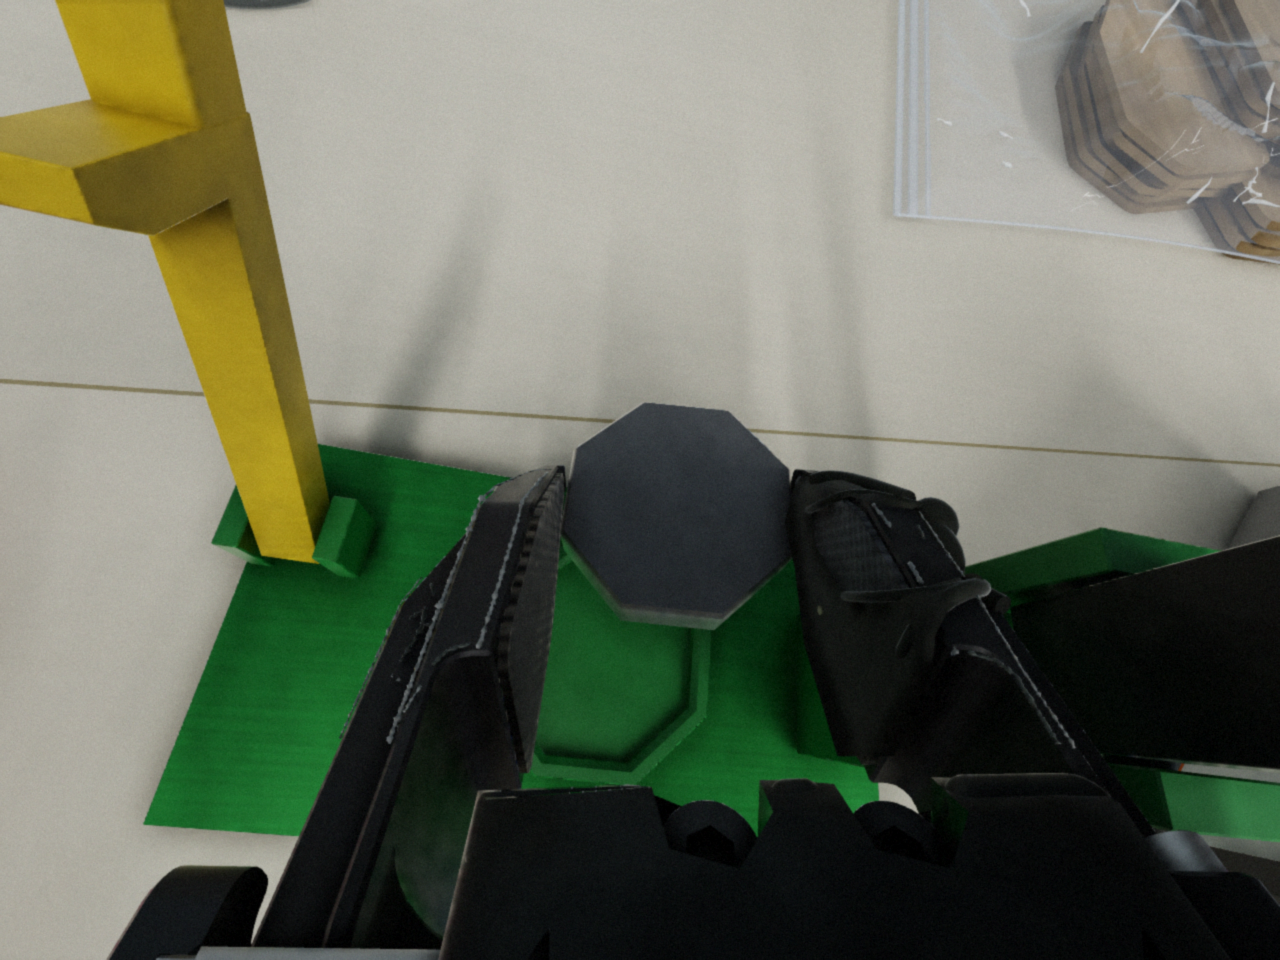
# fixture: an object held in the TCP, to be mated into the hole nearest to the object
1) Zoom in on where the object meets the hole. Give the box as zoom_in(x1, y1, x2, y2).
zoom_in(280, 210, 920, 850)
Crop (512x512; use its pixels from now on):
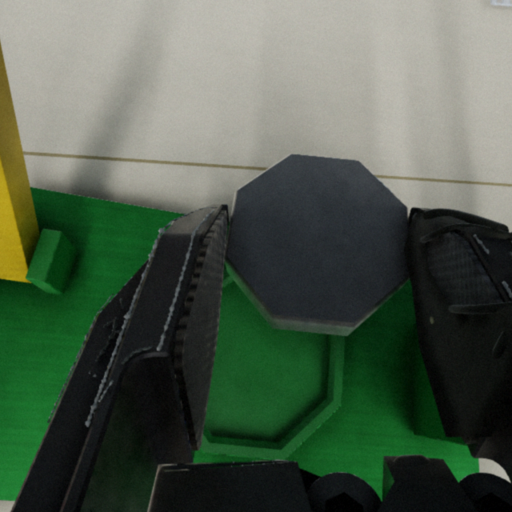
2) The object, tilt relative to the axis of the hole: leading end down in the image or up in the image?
Down
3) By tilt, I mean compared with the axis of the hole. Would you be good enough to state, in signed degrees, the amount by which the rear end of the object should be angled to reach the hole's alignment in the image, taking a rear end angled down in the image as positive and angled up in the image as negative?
+4°
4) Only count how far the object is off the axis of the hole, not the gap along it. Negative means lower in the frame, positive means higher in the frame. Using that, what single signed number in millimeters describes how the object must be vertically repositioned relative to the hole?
-25.2 mm
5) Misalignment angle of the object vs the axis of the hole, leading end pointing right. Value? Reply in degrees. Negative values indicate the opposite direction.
+9
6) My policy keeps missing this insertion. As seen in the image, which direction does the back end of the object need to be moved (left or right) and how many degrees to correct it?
Right, 9 degrees
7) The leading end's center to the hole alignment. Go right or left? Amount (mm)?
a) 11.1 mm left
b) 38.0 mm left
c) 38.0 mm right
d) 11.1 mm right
a
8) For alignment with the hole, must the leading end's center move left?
Yes
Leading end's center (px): [315, 249]
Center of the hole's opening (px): [256, 355]
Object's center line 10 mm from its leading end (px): [319, 234]
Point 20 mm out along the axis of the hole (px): [267, 350]
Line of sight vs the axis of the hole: 9 degrees
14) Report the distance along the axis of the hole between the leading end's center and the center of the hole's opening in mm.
Hard to tell when looking along the axis: roughly 16 to 30 mm. A look from the side would help.
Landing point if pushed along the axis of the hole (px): [292, 274]
